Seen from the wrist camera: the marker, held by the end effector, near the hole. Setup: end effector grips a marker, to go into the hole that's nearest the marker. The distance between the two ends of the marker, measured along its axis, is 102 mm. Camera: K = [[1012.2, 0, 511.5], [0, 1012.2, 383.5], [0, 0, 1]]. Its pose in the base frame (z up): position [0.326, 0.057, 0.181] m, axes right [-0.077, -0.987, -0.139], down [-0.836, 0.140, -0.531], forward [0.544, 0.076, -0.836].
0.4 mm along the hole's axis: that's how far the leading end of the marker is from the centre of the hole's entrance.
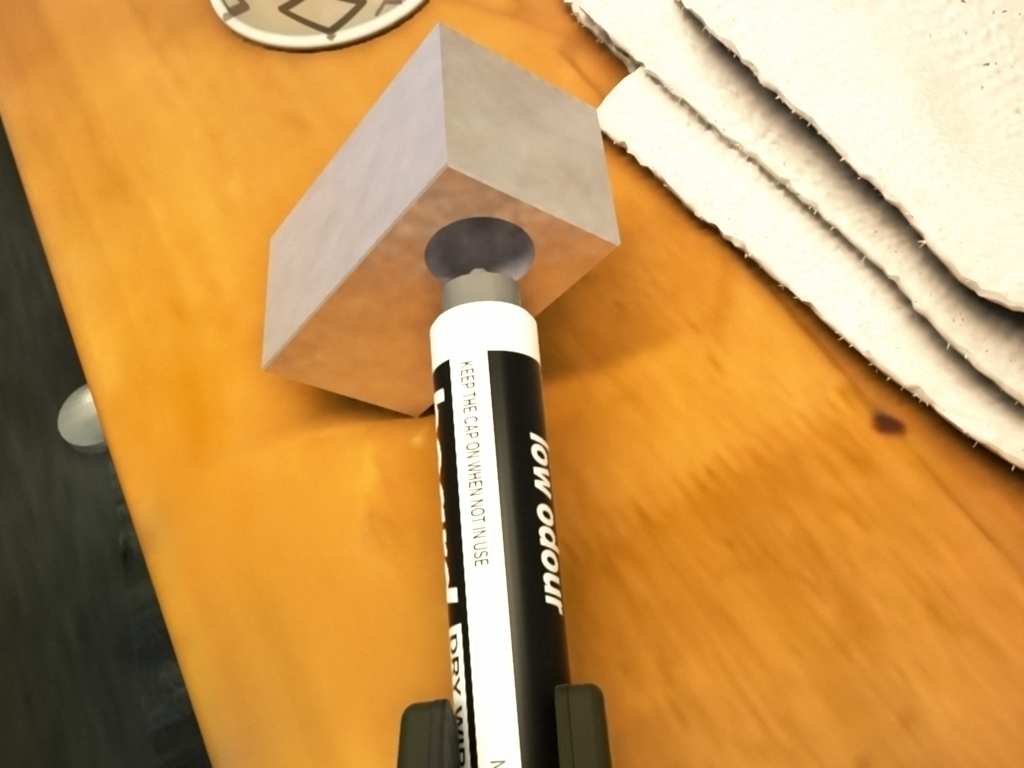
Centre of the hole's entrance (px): [480, 255]
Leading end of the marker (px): [478, 269]
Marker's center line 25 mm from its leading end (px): [489, 403]
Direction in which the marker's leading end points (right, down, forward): [-0.08, -0.92, 0.38]
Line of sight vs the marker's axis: 61 deg
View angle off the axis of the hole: 50 deg
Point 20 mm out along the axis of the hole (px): [487, 351]
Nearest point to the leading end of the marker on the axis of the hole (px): [480, 257]
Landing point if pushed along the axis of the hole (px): [478, 267]

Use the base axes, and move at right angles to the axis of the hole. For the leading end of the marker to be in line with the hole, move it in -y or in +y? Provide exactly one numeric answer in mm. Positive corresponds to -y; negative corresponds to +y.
1

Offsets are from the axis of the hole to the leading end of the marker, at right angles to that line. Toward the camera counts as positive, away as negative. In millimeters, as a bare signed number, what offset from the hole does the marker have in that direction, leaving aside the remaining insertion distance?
-3

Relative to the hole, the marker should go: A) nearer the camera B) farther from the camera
A

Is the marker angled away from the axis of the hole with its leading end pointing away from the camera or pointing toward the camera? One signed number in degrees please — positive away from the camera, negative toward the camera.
-11

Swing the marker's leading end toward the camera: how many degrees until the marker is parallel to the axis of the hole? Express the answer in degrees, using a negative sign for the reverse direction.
-11

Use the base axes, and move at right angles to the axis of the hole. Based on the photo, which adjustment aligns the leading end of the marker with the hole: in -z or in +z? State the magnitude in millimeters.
3 mm +z

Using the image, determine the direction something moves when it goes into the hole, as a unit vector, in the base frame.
[1.00, 0.00, 0.00]
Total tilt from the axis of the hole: 11 deg
